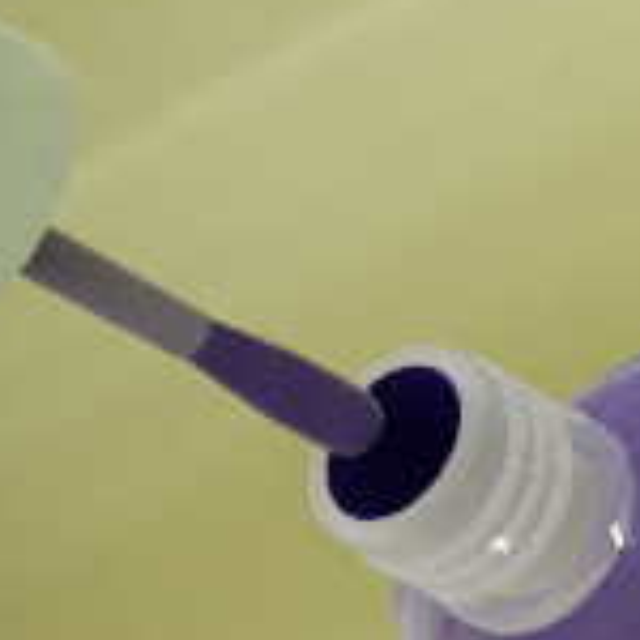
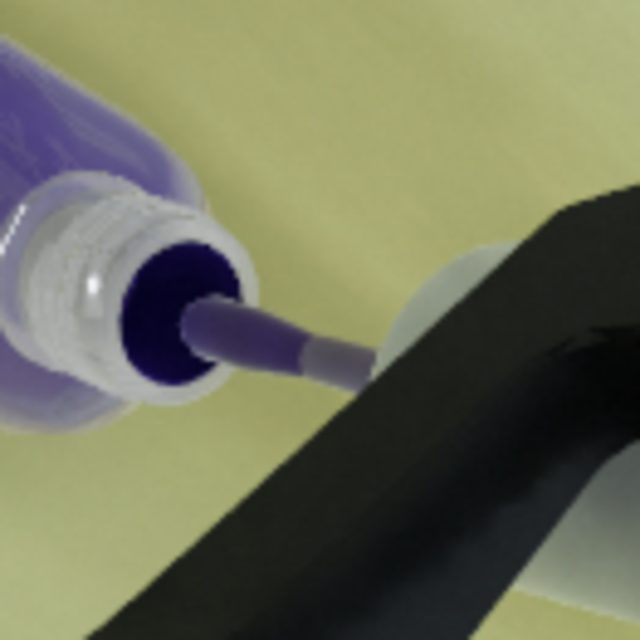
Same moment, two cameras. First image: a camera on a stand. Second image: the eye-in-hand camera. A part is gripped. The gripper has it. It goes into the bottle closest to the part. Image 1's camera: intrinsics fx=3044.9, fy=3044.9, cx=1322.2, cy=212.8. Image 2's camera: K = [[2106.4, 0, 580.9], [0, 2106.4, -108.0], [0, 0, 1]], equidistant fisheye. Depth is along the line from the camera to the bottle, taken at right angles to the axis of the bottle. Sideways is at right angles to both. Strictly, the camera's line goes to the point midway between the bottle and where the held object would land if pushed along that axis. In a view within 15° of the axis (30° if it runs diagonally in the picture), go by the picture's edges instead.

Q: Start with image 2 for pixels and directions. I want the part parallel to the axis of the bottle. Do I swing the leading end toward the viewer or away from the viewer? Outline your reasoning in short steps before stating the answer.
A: If it were straight, the part would be seen about 37° from end-on
It's seen about 34° from end-on
Its tail end leans 37 - 34 = 3° toward the viewer, so its leading end points away from the viewer
Final answer: toward
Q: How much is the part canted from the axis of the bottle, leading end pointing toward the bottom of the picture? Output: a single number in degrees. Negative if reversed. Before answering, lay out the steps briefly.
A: Leading end at (199, 323)
10 mm back along its center line: (293, 351)
If it were straight, that would be at (295, 363)
The difference has a component of 10.4 px toward the top of the picture
At about 17.25 px/mm, that's 10.4 / 17.25 = 0.6 mm
Its tail end leans asin(0.6 / 10) = 3° that way, so its leading end points toward the bottom of the picture
Final answer: 3
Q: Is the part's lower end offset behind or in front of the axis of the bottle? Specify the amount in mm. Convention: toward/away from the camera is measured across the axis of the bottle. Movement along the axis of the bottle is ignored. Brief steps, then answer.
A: Image 2: leading end at (199, 323), bottle at (183, 314)
Image 1: leading end at (363, 430), bottle at (391, 440)
Let g be the gap along the axis, d the offset away from image 2's camera, and s the offset downward in image 2
s ≈ 0.1 mm
In image 2 it looks 1.1 mm out along the axis: 0.59 g + 0.81 d = 1.1
In image 1 it looks 1.6 mm out along the axis: 0.74 g - 0.33 d - 0.59 s = 1.6
Solving: g = 2.1 mm, d = -0.2 mm
Final answer: in front, 0.2 mm
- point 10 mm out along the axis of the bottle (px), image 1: (266, 369)
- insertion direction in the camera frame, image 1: [0.41, 0.43, 0.80]
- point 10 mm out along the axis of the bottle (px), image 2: (277, 353)
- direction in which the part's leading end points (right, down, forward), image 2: [-0.68, 0.00, 0.73]
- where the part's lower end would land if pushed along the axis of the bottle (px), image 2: (180, 315)
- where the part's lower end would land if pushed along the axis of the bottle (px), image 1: (389, 444)
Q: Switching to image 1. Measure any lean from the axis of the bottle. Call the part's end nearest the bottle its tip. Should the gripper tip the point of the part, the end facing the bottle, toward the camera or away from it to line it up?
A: Away from it
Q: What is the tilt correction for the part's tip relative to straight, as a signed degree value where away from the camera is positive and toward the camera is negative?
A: +4°
